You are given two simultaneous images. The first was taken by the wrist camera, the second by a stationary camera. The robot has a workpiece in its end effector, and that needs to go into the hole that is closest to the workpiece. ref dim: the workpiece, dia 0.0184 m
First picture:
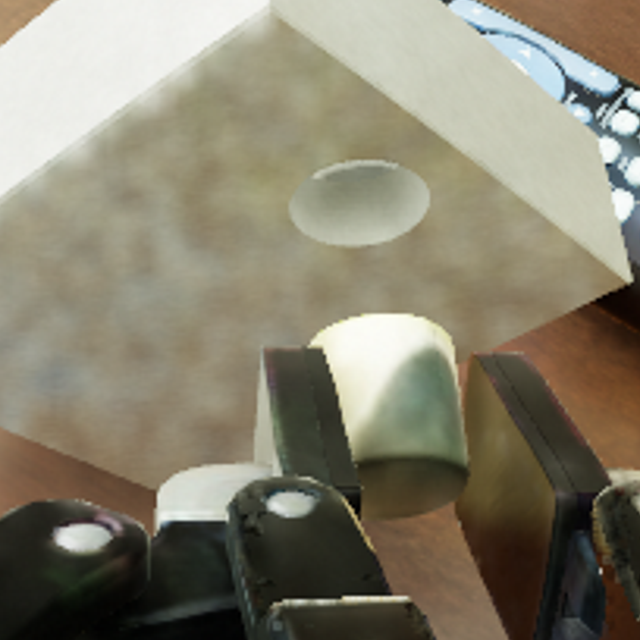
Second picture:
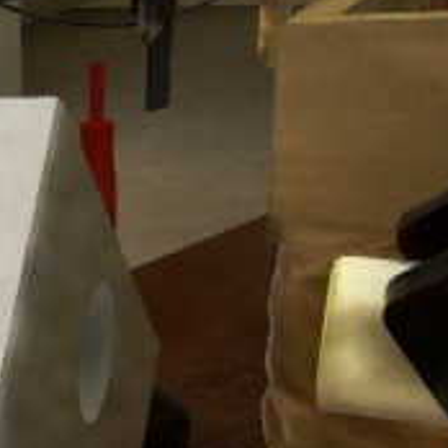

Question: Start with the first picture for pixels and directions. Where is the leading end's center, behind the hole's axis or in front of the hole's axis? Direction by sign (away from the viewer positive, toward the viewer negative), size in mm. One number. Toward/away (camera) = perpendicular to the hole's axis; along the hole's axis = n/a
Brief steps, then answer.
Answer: The first picture: leading end at [377, 347], hole at [359, 204]
The second picture: leading end at [323, 332], hole at [97, 352]
Let g be the gap along the axis, d the offset away from the first picture's camera, and s the offset to the right in the first picture
s ≈ 0.0 mm
In the first picture it looks 17.7 mm out along the axis: 0.8 g + 0.6 d = 17.7
In the second picture it looks -5.3 mm across the axis (down is positive): 0.8 d - 0.61 s = -5.3
Solving: g = 27.1 mm, d = -6.6 mm
So: -6.6
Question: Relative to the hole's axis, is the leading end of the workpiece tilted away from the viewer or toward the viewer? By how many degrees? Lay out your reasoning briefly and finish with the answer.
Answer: Leading end at [377, 347]
10 mm back along its center line: [385, 419]
If it were straight, that would be at [385, 418]
The difference has a component of 0.9 px away from the viewer
At about 4.01 px/mm, that's 0.9 / 4.01 = 0.2 mm
Its rear end leans asin(0.2 / 10) = 1° that way, so its leading end points toward the viewer
So: 1° toward
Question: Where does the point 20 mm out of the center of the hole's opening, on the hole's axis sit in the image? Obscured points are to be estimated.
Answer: [374, 327]
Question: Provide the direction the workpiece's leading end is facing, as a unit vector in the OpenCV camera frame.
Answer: [-0.02, -0.91, 0.42]
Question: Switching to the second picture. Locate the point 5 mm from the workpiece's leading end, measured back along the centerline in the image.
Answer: [370, 337]
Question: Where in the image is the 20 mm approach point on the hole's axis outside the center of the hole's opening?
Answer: [255, 369]
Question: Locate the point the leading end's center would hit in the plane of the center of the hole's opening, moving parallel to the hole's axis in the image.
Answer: [95, 312]
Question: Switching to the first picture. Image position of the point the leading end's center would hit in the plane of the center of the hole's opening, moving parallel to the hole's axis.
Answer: [356, 174]
